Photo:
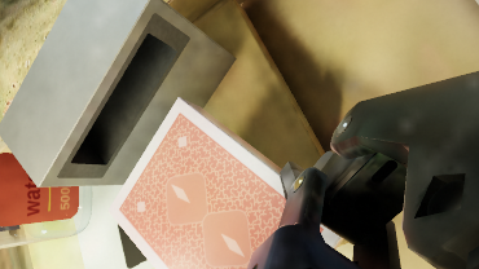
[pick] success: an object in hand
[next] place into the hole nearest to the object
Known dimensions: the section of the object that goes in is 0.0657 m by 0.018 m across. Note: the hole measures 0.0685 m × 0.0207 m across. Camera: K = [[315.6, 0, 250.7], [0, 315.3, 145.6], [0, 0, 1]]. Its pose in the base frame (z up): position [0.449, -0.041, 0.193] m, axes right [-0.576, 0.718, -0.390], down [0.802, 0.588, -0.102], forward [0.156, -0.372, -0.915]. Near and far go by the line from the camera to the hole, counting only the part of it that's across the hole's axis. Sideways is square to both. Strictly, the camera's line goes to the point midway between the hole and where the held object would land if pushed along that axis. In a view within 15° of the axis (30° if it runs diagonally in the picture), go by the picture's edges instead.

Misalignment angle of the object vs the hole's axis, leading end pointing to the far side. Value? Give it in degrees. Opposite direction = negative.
+4
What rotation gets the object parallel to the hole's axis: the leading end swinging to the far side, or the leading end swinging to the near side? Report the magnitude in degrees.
4° to the near side
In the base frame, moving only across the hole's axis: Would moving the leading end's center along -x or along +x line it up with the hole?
-x
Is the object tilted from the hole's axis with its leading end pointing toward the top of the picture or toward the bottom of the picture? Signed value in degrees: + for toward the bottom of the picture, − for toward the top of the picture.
+1
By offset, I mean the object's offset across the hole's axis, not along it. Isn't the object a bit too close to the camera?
No
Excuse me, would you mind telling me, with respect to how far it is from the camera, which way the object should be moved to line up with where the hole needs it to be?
Nearer the camera
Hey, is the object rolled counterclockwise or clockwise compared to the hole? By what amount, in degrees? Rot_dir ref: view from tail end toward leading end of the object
2° clockwise
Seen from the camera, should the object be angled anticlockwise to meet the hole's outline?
Yes
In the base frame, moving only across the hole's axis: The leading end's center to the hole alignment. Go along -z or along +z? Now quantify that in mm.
15.6 mm +z
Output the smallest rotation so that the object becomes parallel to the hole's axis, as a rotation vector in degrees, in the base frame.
[-3, 0, -2]
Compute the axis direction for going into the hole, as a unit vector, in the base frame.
[0.00, -1.00, 0.00]
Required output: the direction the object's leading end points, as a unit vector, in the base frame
[0.04, -1.00, -0.06]
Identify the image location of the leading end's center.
(154, 157)
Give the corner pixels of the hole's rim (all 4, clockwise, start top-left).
(148, 32), (178, 51), (106, 165), (69, 163)
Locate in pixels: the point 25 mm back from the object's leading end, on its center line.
(186, 187)
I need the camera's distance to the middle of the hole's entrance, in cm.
15.8 cm
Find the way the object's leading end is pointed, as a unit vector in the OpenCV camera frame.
[-0.72, -0.55, 0.43]
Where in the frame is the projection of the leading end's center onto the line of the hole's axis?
(148, 127)
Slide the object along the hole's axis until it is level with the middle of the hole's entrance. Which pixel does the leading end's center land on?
(133, 136)
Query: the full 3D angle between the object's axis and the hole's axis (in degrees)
4
